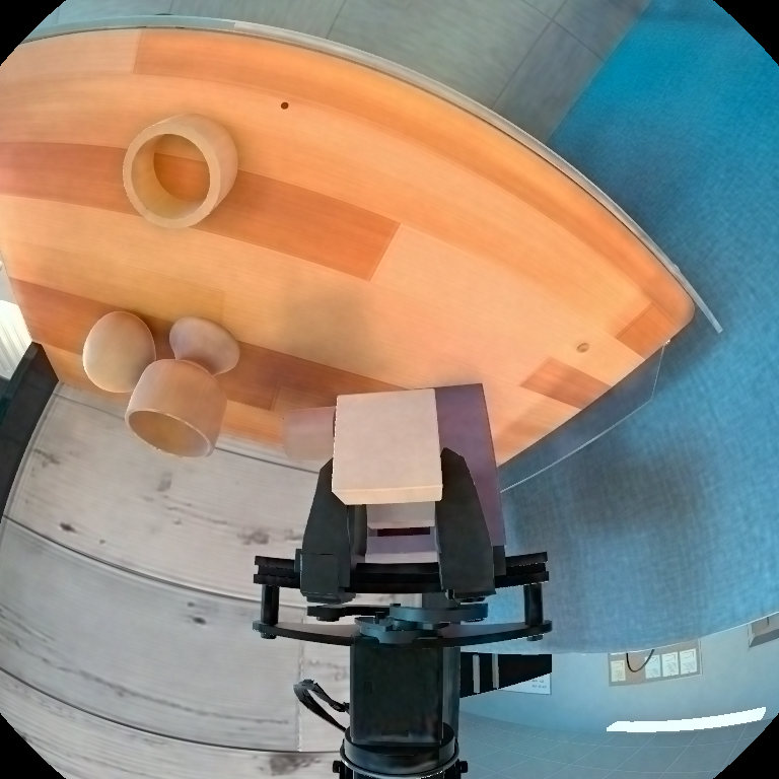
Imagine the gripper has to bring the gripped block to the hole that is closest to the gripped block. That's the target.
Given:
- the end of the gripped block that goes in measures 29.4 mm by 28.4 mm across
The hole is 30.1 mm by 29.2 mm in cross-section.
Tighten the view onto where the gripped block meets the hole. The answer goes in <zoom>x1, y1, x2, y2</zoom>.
<zoom>290, 360, 500, 570</zoom>
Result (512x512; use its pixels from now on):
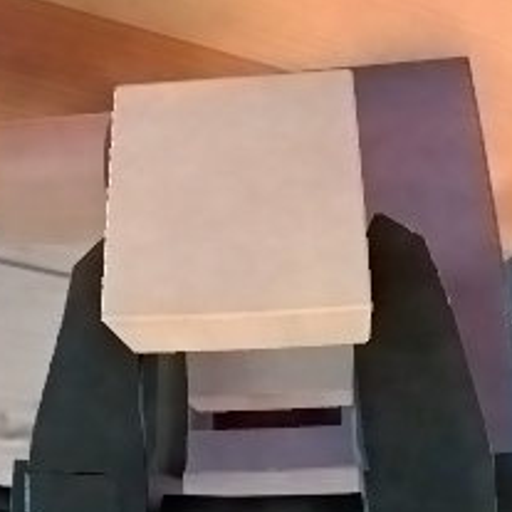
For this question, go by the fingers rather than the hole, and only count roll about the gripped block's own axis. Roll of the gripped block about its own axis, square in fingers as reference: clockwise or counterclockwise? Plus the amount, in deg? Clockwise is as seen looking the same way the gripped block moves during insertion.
1° counterclockwise
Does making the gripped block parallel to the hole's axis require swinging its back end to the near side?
no
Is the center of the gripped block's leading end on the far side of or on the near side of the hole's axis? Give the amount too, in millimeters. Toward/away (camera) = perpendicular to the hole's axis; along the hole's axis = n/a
3 mm to the near side
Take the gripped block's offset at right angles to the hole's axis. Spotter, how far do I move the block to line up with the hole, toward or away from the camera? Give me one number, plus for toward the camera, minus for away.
-3 mm
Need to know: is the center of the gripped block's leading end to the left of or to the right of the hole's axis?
right
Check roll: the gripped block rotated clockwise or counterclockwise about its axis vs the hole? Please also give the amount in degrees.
0°
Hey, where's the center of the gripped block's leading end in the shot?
(277,328)
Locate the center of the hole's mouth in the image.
(264,355)
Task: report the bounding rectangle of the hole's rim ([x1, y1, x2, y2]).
[189, 281, 342, 430]
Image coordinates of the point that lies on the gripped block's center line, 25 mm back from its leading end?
(263,286)
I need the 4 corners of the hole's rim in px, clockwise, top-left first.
(194,289), (336,281), (342,425), (189,430)
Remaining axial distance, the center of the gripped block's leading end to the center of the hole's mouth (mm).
19 mm
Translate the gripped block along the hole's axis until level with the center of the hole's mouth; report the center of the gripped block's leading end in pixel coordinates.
(289,360)
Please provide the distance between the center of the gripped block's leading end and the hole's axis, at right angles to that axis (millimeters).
5
